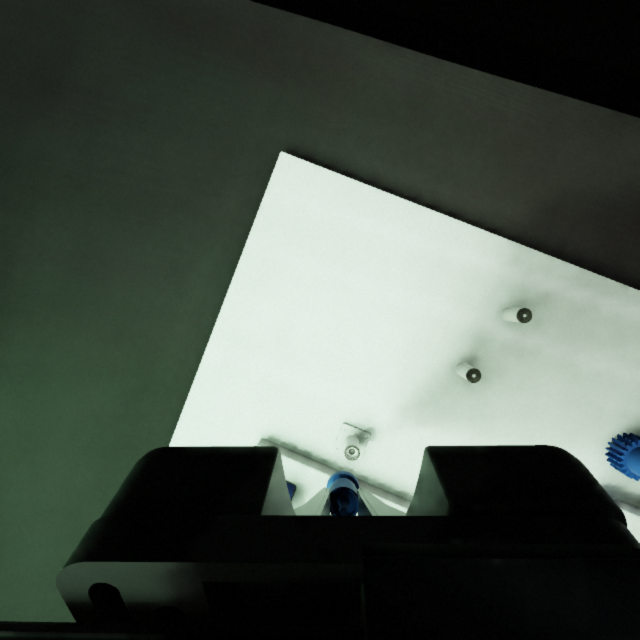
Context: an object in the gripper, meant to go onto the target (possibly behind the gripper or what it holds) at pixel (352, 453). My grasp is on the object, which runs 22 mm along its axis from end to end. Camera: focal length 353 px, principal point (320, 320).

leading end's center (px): (343, 486)
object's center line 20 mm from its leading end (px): (343, 510)
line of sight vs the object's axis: 25 degrees
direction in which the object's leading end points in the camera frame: [0.05, 0.00, 1.00]
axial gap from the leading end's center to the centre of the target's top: 33.3 mm
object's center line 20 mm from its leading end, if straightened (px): (342, 513)
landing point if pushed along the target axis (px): (343, 454)
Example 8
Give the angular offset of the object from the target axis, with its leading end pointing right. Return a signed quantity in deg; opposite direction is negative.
-1
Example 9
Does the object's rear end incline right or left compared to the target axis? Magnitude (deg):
right, 1 degree
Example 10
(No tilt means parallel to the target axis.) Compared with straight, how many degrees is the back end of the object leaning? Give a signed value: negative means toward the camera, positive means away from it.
-4°
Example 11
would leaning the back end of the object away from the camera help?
yes
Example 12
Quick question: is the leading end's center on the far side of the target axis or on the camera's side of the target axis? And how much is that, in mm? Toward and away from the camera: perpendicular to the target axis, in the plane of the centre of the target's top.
far side, 0.4 mm
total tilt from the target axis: 4 degrees
